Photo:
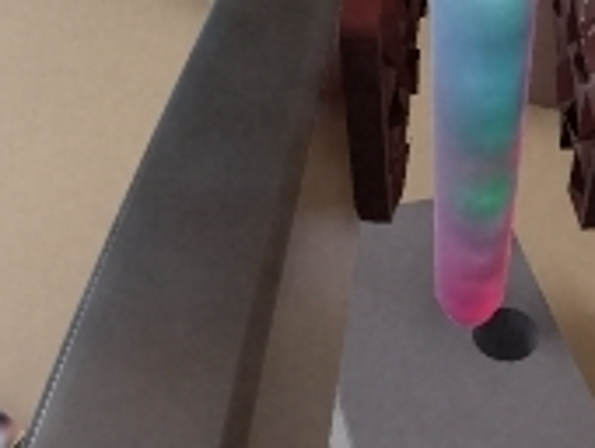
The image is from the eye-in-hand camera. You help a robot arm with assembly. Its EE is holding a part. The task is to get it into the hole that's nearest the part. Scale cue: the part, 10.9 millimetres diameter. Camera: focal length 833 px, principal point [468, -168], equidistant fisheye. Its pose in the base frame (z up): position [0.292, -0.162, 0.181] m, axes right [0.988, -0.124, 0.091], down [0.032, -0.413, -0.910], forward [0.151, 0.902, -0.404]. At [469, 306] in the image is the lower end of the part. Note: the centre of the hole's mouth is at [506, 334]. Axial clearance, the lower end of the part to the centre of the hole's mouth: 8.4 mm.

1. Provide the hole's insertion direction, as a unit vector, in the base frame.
[0.00, 0.00, -1.00]
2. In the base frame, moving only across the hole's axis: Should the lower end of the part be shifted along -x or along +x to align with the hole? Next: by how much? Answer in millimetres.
+x, 7.1 mm
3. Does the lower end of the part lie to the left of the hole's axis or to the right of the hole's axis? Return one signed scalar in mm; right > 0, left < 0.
-7.1
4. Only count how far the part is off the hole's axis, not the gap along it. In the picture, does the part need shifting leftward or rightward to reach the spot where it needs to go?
It needs shifting rightward.
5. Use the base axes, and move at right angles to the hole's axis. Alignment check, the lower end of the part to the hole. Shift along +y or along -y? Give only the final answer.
-y
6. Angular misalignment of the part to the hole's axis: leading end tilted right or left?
right
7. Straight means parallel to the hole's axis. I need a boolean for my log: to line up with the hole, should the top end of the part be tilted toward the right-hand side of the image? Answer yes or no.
yes
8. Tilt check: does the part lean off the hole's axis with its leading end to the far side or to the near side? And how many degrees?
far side, 9°
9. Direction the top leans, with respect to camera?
Toward the camera.
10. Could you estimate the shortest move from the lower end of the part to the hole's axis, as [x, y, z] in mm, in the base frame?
[7.1, -1.2, 0.0]
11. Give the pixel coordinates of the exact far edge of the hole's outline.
[510, 308]
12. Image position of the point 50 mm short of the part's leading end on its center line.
[477, 133]
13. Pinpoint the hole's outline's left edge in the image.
[472, 328]
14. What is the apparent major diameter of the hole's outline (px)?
67 px
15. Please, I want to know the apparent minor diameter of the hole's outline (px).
53 px
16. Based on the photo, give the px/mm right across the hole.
5.7
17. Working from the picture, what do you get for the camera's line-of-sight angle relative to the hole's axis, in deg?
32°
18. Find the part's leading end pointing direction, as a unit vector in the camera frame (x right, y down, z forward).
[-0.02, 0.85, 0.53]
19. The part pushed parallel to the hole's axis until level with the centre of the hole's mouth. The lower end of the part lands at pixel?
[464, 331]
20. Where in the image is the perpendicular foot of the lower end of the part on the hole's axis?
[512, 309]
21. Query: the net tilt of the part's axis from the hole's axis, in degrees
9°
